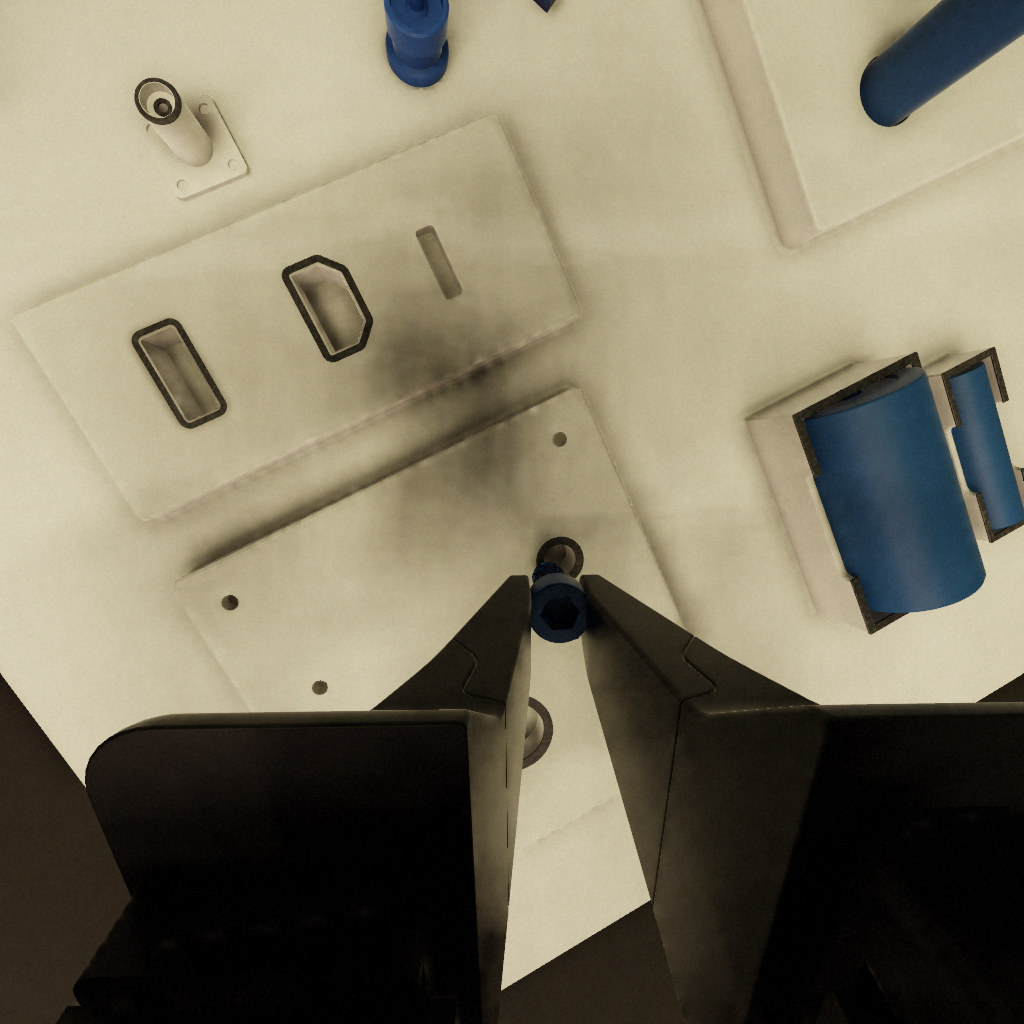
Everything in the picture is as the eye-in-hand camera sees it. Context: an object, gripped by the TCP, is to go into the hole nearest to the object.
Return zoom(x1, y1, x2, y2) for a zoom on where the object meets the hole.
zoom(480, 520, 600, 640)
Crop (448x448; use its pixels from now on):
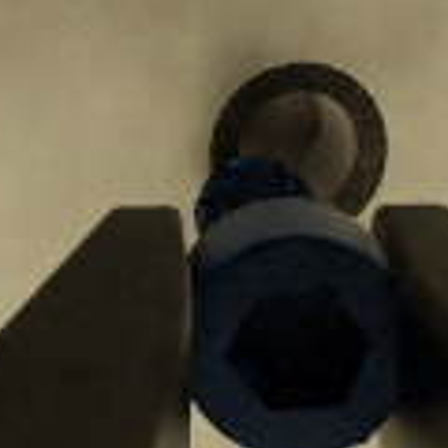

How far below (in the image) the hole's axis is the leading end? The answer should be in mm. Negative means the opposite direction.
3

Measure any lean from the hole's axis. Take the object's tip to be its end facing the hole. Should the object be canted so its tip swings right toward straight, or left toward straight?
Left

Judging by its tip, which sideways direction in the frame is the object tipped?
Right
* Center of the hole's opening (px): x=299, y=152
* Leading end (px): x=253, y=212
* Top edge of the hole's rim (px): x=300, y=91
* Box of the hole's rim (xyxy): [238, 91, 358, 212]
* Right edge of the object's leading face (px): x=314, y=212
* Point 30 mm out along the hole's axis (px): x=441, y=271
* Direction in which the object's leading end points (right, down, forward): [0.00, -0.12, 0.99]
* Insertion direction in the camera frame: [-0.17, -0.12, 0.98]
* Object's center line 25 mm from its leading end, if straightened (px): x=359, y=324
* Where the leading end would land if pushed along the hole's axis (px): x=241, y=199
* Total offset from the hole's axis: 5 mm
